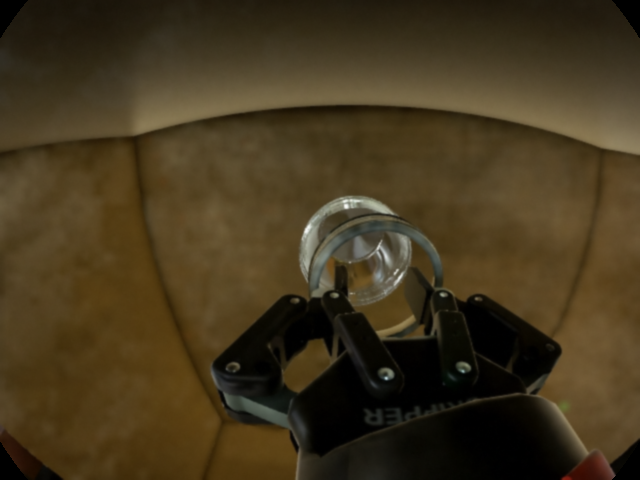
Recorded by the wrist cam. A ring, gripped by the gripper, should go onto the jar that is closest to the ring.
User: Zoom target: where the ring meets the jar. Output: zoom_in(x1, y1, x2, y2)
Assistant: zoom_in(250, 130, 490, 370)
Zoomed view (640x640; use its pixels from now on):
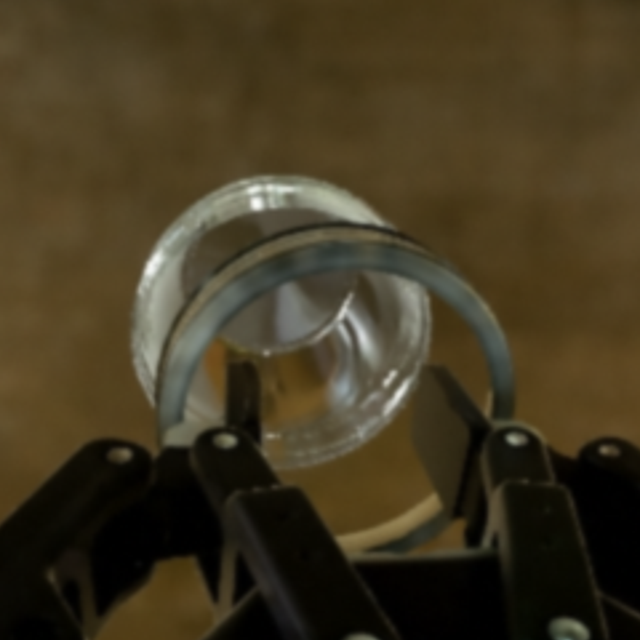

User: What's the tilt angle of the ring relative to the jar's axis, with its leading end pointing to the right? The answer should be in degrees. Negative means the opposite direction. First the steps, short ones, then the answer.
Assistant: Leading end at [332, 396]
10 mm back along its center line: [338, 413]
If it were straight, that would be at [338, 417]
The difference has a component of 1.4 px to the right
At about 4.21 px/mm, that's 1.4 / 4.21 = 0.3 mm
Its rear end leans asin(0.3 / 10) = 2° that way, so its leading end points to the left
Final answer: -2

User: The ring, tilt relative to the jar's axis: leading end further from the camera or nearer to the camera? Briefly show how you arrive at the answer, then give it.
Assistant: Leading end at [332, 396]
10 mm back along its center line: [338, 413]
If it were straight, that would be at [338, 417]
The difference has a component of 3.3 px nearer to the camera
At about 3.56 px/mm, that's 3.3 / 3.56 = 0.9 mm
Its rear end leans asin(0.9 / 10) = 5° that way, so its leading end points further from the camera
Final answer: further

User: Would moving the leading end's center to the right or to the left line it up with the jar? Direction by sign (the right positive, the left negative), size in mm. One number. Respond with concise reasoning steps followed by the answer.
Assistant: Leading end at [332, 396], jar at [285, 344]
Gap along the axis ≈ 21.4 mm
Pushed straight on, it lands at [320, 359]
Its miss has a component of 30.0 px to the right
Scale that way ≈ 3.62 px/mm
Offset = 30.0 / 3.62 = 8.3 mm
Final answer: -8.3

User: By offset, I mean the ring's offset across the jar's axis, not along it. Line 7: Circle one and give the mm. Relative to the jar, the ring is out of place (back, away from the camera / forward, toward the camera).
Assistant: Back, away from the camera, 7.2 mm

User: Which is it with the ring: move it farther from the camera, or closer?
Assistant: Move it closer to the camera, 7.2 mm.

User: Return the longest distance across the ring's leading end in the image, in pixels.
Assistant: 347 px

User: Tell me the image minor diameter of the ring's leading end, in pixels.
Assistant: 313 px

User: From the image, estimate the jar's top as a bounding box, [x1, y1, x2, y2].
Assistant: [135, 197, 430, 468]

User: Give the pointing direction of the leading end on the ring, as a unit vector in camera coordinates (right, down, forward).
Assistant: [0.04, -0.26, 0.97]

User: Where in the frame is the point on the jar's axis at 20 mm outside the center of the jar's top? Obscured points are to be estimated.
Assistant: [293, 378]
